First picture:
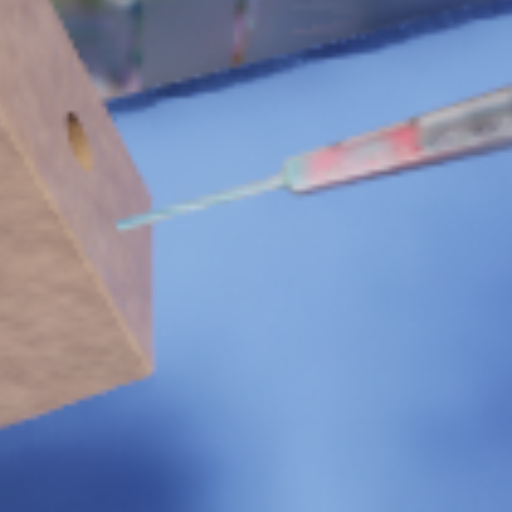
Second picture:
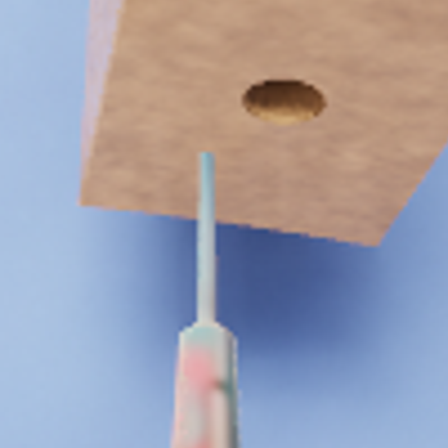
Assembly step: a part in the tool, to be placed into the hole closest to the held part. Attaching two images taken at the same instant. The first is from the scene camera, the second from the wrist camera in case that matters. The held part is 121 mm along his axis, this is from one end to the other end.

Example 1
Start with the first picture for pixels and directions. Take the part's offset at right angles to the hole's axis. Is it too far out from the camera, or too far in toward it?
Too far out from the camera, 0.9 mm.
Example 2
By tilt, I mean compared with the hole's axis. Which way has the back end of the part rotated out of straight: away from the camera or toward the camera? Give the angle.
Away from the camera, 4°
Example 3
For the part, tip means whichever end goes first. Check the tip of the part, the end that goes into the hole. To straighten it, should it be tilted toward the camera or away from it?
Away from it
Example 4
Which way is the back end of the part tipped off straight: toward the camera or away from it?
The back end is tipped away from the camera.
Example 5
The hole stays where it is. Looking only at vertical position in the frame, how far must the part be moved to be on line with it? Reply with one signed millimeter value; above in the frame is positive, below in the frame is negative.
+10.1 mm
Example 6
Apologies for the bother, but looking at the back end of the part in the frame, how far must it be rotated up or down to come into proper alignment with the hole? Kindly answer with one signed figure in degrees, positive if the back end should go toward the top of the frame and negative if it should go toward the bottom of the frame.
+3°
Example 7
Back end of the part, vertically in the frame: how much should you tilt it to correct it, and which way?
3°, up
